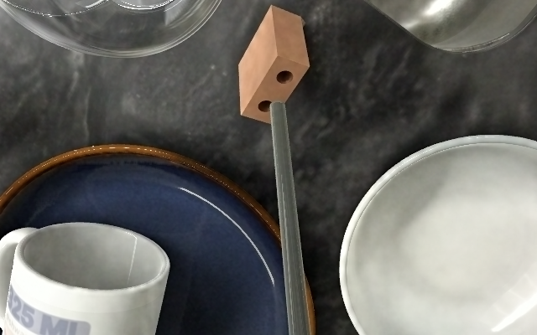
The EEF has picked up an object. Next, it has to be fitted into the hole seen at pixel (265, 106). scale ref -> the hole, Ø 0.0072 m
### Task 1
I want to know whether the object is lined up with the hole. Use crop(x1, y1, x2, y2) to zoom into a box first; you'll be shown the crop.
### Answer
crop(220, 30, 330, 140)
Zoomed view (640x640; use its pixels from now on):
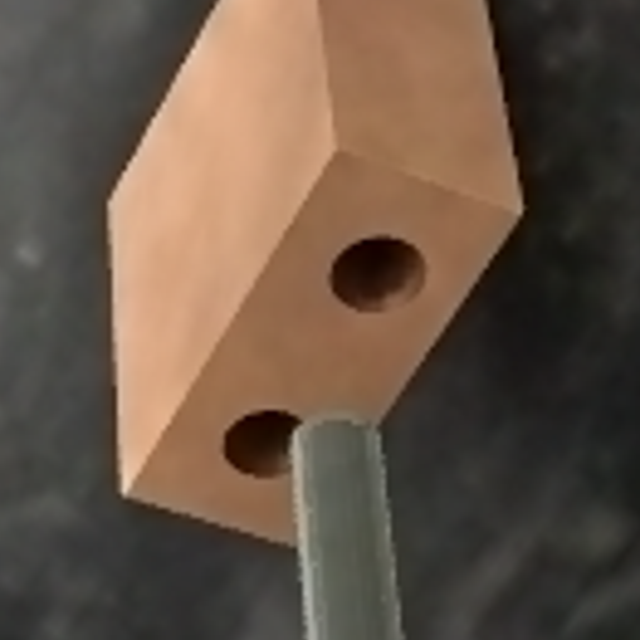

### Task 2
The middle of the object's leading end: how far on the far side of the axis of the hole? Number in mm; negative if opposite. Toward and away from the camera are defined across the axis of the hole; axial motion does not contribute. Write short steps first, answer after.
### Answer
Leading end at (335, 443), hole at (268, 444)
Gap along the axis ≈ 8.6 mm
Pushed straight in, it lands at (326, 363)
Its miss has a component of 74.3 px towards the camera
Scale that way ≈ 9.55 px/mm
Offset = 74.3 / 9.55 = 7.8 mm
Answer: -7.8

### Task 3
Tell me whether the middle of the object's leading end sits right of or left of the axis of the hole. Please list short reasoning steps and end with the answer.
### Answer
Leading end at (335, 443), hole at (268, 444)
Gap along the axis ≈ 8.6 mm
Pushed straight in, it lands at (326, 363)
Its miss has a component of 65.8 px right
Scale that way ≈ 12.98 px/mm
Offset = 65.8 / 12.98 = 5.1 mm
Answer: right
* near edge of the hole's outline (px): (264, 410)
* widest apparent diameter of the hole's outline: 92 px
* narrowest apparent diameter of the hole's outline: 67 px
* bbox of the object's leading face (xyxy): [290, 410, 379, 475]
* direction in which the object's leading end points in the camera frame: [-0.06, -0.78, 0.63]
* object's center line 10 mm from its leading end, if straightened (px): (346, 539)
